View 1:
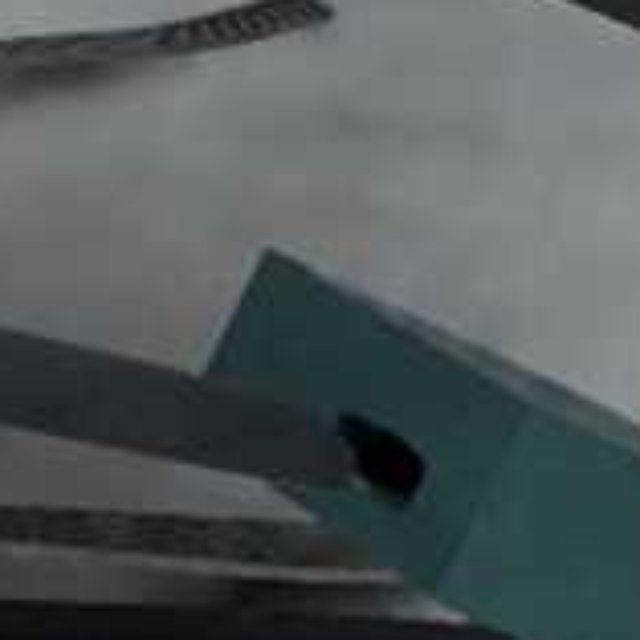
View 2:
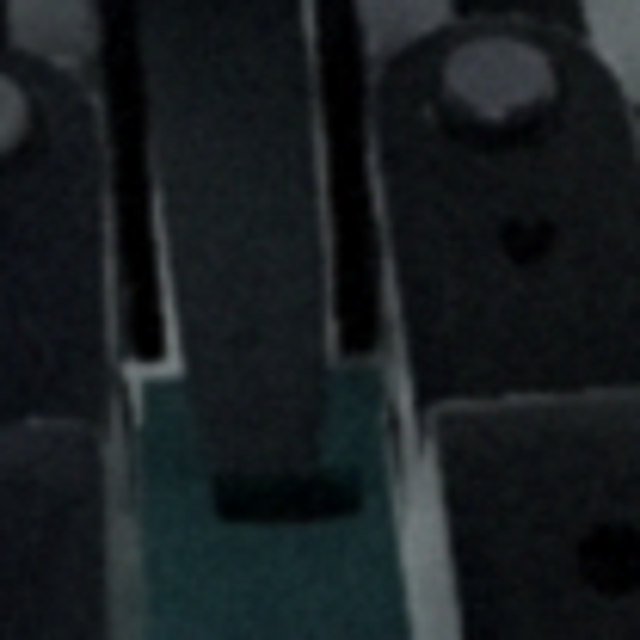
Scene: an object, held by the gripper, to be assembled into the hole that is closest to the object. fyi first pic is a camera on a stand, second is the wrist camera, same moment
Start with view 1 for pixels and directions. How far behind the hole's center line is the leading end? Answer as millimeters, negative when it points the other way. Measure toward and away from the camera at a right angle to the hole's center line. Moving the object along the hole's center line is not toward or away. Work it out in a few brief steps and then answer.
View 1: leading end at (327, 446), hole at (374, 458)
View 2: leading end at (260, 461), hole at (286, 494)
Let g be the gap along the axis, d the offset away from view 1's camera, and s the offset downward in view 1
s ≈ 0.6 mm
In view 1 it looks 3.2 mm out along the axis: 0.79 g + 0.61 d = 3.2
In view 2 it looks -1.8 mm across the axis (right is positive): 0.99 d - 0.11 s = -1.8
Solving: g = 5.4 mm, d = -1.8 mm
Answer: -1.8

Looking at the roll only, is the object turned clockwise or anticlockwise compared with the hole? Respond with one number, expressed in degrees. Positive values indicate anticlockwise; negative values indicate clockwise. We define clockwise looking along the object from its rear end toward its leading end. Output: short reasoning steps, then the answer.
Across its leading end, its midline runs from (317, 471) to (338, 422)
Matched to the hole, that would run from (318, 472) to (336, 421)
So it's rolled about 5° clockwise
Answer: -5

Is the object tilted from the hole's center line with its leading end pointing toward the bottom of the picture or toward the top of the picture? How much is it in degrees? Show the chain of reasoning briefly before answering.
Leading end at (327, 446)
10 mm back along its center line: (208, 419)
If it were straight, that would be at (217, 398)
The difference has a component of 22.2 px toward the bottom of the picture
At about 14.94 px/mm, that's 22.2 / 14.94 = 1.5 mm
Its rear end leans asin(1.5 / 10) = 9° that way, so its leading end points toward the top of the picture
Answer: 9 degrees up
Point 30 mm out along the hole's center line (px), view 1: (38, 310)
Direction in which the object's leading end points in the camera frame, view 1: [0.82, 0.21, 0.54]
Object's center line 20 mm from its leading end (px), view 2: (250, 304)
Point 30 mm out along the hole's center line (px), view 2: (276, 318)
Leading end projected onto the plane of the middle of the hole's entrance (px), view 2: (262, 490)
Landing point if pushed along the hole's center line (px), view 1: (385, 472)

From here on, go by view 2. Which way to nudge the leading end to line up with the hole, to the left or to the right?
Right

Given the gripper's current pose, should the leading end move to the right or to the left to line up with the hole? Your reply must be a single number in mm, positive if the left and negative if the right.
-1.8

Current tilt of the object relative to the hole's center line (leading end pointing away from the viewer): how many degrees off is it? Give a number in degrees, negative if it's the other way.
-9

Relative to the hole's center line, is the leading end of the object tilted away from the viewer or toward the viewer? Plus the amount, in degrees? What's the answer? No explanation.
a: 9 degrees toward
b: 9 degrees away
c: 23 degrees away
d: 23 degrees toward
a
